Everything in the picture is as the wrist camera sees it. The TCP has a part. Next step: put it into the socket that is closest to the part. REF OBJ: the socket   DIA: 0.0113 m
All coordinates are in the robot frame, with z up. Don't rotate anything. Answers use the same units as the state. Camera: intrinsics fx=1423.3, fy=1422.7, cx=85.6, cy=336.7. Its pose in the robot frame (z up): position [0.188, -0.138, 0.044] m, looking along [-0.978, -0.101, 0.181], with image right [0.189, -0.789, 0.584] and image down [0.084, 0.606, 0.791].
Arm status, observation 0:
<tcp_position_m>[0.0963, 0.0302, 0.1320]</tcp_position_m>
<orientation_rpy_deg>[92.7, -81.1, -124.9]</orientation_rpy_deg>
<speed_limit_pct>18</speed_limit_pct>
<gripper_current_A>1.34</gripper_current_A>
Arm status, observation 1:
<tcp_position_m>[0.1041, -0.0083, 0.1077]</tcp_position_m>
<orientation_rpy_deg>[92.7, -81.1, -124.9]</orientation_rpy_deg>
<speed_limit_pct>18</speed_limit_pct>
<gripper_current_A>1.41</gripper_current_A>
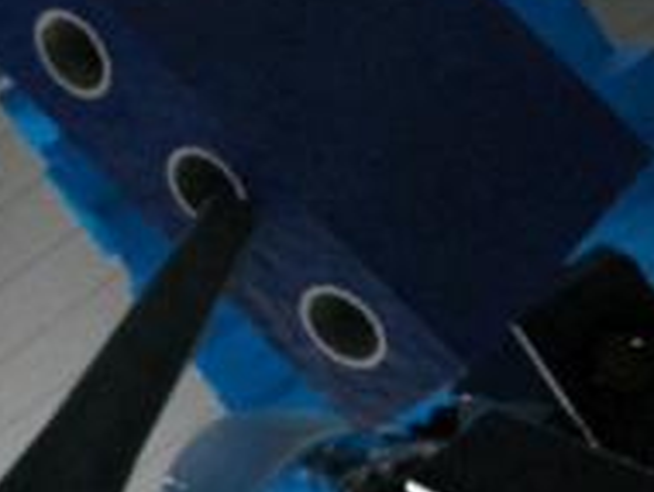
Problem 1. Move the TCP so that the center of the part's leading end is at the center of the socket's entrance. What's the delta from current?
[-0.0067, -0.0009, -0.0036]
